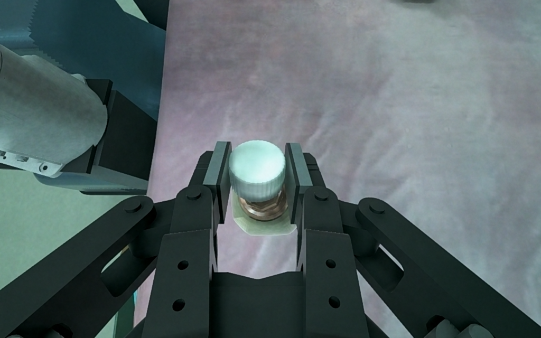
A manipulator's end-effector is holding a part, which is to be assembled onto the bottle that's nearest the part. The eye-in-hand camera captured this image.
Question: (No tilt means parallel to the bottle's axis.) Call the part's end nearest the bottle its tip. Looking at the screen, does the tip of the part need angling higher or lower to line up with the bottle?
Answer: Higher

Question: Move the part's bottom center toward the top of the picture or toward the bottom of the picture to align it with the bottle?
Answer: down

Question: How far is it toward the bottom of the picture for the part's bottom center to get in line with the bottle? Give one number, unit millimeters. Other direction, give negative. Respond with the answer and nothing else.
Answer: 3

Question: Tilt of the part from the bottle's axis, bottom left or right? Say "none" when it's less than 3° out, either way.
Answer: left

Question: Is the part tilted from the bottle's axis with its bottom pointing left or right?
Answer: left
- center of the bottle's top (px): [260, 189]
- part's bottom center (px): [257, 179]
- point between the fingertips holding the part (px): [258, 164]
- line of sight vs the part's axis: 36°

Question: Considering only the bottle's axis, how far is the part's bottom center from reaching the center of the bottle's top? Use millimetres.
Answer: Hard to tell from nearly end-on: roughly 8 to 23 mm. A look from the side would help.
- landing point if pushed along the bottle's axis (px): [260, 183]
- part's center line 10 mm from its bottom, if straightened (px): [254, 175]
